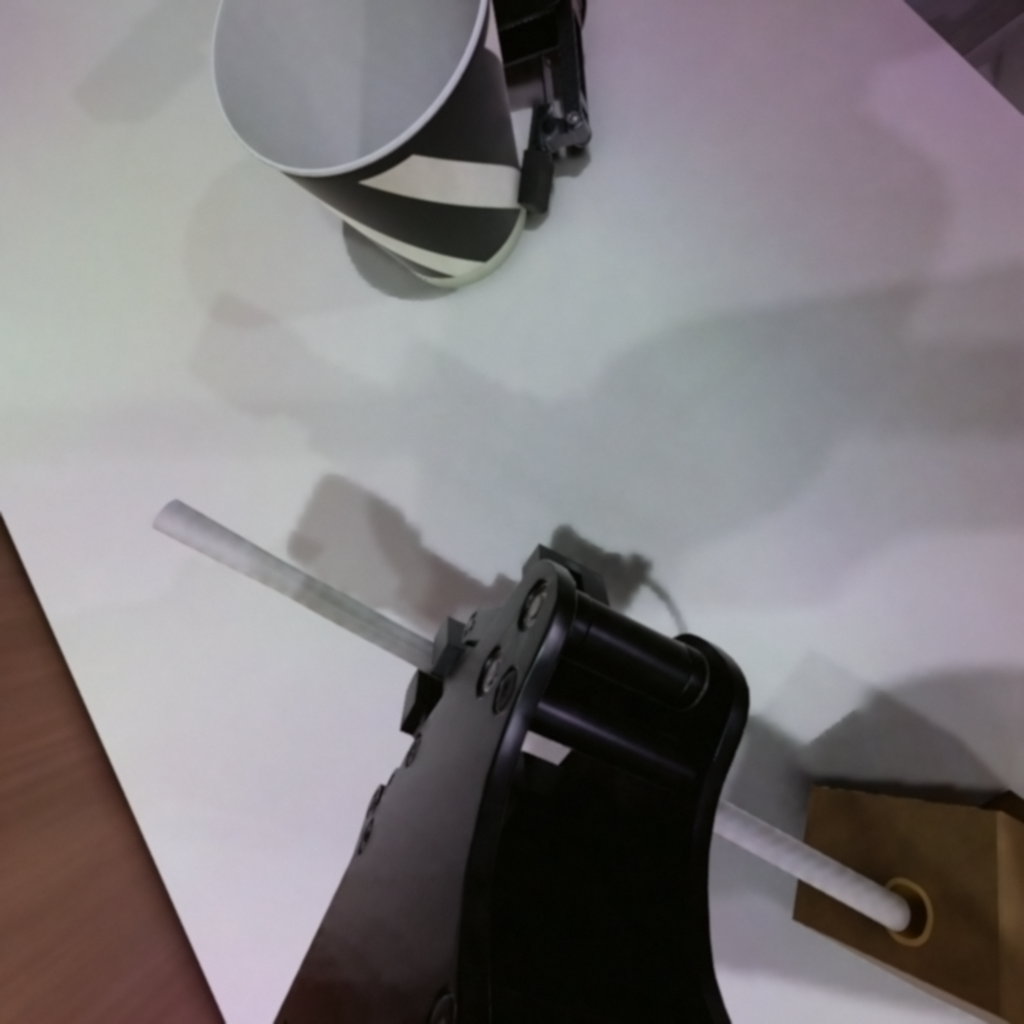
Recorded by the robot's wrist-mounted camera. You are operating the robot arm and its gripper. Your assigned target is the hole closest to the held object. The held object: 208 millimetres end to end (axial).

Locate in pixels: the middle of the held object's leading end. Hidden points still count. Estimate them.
(896, 912)

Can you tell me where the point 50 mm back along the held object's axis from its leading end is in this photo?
(722, 818)

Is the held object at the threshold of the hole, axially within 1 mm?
Yes

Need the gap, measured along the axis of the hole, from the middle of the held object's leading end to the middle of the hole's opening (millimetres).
0.5 mm

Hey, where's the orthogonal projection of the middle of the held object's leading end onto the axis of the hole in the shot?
(903, 909)

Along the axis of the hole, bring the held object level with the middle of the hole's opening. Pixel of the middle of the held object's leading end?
(897, 913)

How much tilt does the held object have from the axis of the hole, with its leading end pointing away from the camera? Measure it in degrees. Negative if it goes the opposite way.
0

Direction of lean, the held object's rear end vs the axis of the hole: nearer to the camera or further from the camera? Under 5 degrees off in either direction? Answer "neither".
neither

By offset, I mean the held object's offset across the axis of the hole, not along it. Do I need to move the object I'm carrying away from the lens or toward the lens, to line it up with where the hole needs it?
I need to move it toward the lens.
